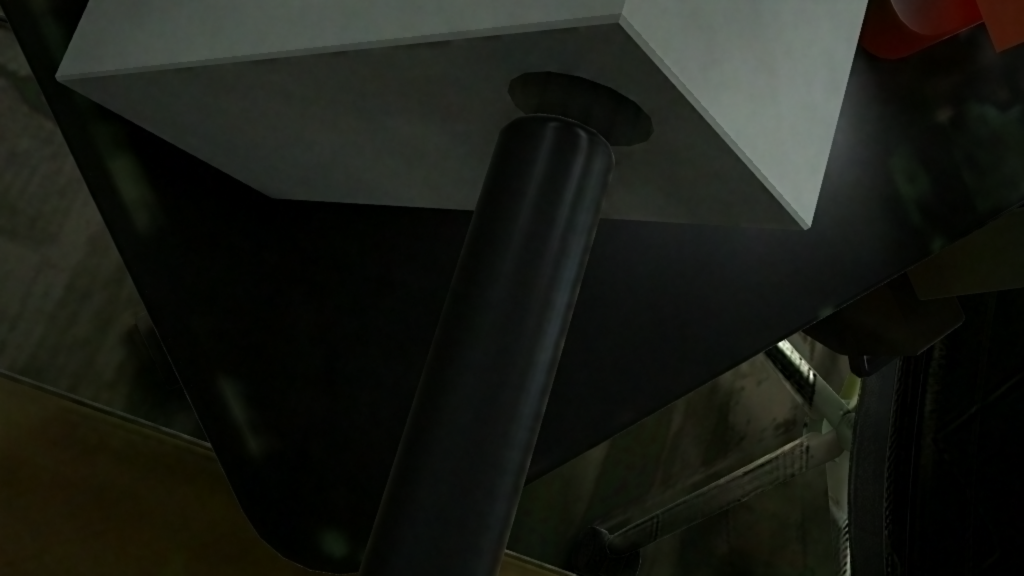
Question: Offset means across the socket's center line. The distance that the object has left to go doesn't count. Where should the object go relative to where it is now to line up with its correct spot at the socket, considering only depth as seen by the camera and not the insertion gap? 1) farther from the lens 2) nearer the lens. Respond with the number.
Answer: 1
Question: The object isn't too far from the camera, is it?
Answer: No, it isn't.
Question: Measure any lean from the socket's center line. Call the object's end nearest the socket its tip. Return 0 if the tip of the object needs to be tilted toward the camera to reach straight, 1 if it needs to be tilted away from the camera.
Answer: 0
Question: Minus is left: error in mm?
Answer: -1 mm
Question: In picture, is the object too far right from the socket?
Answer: No
